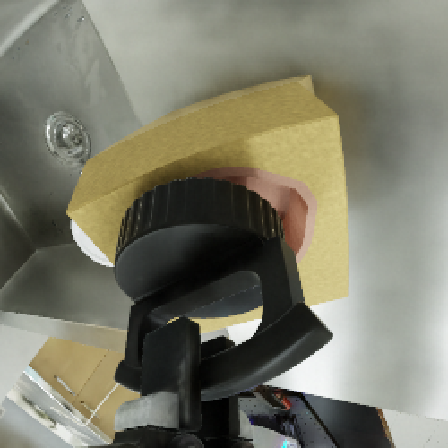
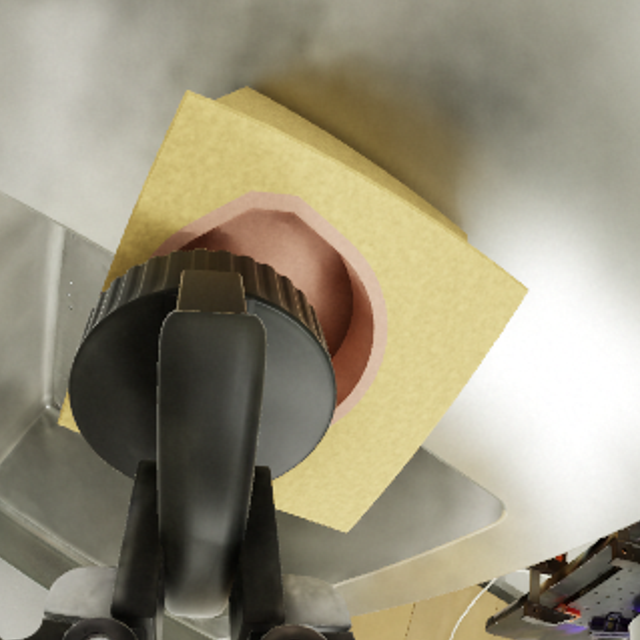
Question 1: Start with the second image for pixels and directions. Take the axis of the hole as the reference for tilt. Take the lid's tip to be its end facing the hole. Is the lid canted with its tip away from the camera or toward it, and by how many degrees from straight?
Tip toward the camera, 9°
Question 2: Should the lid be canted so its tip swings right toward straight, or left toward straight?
Right
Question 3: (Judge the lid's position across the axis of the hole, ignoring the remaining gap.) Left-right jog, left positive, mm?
-15.6 mm
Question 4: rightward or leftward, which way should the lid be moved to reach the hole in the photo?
rightward
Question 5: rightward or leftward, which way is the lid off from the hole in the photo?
leftward
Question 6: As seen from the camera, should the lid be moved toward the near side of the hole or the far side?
near
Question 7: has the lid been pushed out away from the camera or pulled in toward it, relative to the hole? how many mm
pushed out away from the camera, 4.2 mm
